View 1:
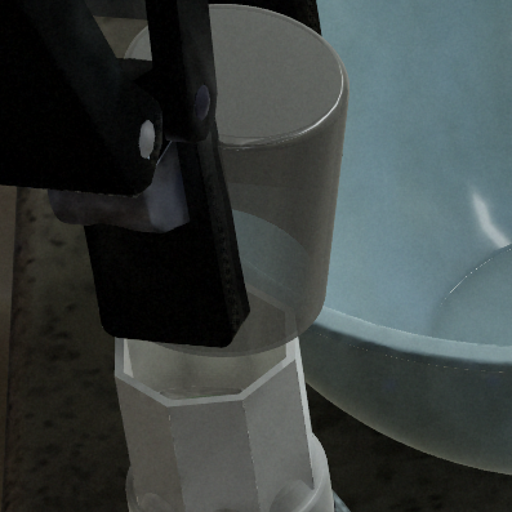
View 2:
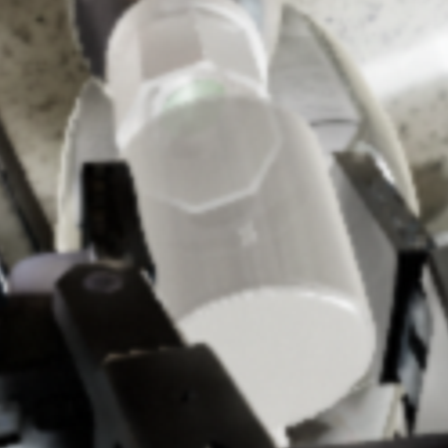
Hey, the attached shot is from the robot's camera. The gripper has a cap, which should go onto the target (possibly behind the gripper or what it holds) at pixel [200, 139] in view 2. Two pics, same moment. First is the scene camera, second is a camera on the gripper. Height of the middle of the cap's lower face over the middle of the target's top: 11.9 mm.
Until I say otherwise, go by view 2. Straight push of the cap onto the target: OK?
No. Tilt the cap's tail end 13° towards the camera, pivoting on its leading end. Shift the cap 2.2 mm towards the camera. Then push it straight on.
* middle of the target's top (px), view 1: [204, 342]
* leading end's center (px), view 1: [210, 277]
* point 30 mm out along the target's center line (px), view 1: [179, 194]
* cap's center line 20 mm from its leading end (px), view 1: [223, 178]
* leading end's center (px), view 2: [218, 179]
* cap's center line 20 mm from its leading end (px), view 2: [238, 263]
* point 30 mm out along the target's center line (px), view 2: [216, 226]
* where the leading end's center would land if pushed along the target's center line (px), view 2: [211, 148]
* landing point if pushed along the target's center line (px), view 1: [219, 335]
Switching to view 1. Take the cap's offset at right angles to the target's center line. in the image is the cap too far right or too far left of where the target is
too far right
